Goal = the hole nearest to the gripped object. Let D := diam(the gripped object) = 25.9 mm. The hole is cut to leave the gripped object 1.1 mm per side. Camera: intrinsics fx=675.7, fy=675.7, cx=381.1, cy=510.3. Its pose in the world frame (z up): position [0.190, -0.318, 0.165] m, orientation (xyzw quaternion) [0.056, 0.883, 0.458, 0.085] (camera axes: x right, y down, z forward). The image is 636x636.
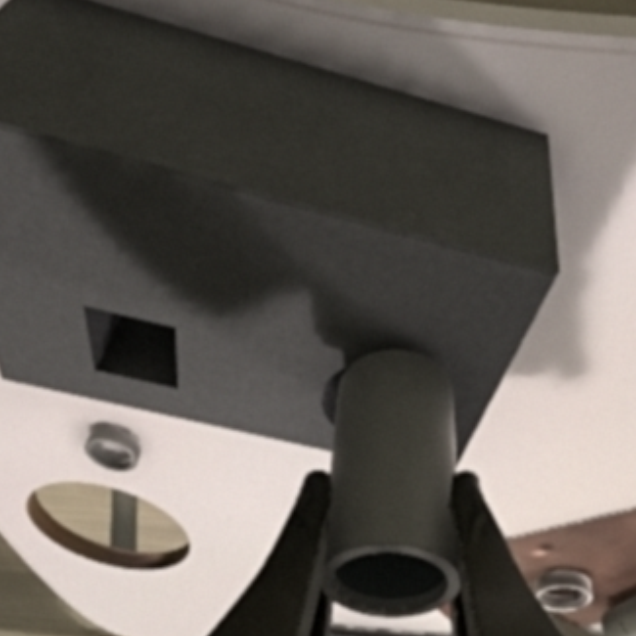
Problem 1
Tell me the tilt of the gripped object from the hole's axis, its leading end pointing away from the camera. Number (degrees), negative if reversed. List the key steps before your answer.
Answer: If it were straight, the gripped object would be seen about 46° from end-on
It's seen about 43° from end-on
Its back end leans 46 - 43 = 3° towards the camera, so its leading end points away from the camera
Final answer: +3
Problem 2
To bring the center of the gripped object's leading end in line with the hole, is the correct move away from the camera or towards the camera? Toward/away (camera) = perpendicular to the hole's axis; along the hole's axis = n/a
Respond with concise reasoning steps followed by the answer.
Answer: Leading end at (395, 394), hole at (378, 406)
Gap along the axis ≈ 3.5 mm
Pushed straight in, it lands at (396, 383)
Its miss has a component of 25.6 px towards the camera
Scale that way ≈ 3.0 px/mm
Offset = 25.6 / 3.0 = 8.5 mm
Final answer: away
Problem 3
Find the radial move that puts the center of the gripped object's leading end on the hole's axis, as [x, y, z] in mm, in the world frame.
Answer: [5.6, 7.3, 0.0]
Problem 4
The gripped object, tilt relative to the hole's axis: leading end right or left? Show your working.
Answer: Leading end at (395, 394)
50 mm back along its center line: (389, 583)
If it were straight, that would be at (372, 588)
The difference has a component of 16.5 px right
At about 5.43 px/mm, that's 16.5 / 5.43 = 3.0 mm
Its back end leans asin(3.0 / 50) = 3° that way, so its leading end points left
Final answer: left
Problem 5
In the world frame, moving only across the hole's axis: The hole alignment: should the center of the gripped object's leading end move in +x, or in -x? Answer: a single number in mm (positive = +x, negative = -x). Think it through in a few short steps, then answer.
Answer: Move right ≈ -3.5 mm, along [-0.97, 0.26, 0.00]
Move away from the camera ≈ 8.5 mm, along [0.26, 0.97, 0.00]
x: -3.5 × -0.97 + 8.5 × 0.26 = 5.6 mm
Final answer: +5.6
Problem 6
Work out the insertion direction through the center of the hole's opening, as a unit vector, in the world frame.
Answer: [0.00, 0.00, -1.00]
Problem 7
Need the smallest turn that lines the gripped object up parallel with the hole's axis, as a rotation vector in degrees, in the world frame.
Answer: [-2, 4, 0]
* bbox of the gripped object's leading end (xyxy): [338, 348, 452, 433]
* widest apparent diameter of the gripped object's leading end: 114 px
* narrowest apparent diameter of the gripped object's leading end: 84 px
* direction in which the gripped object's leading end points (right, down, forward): [0.03, -0.80, 0.60]
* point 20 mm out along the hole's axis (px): (369, 471)
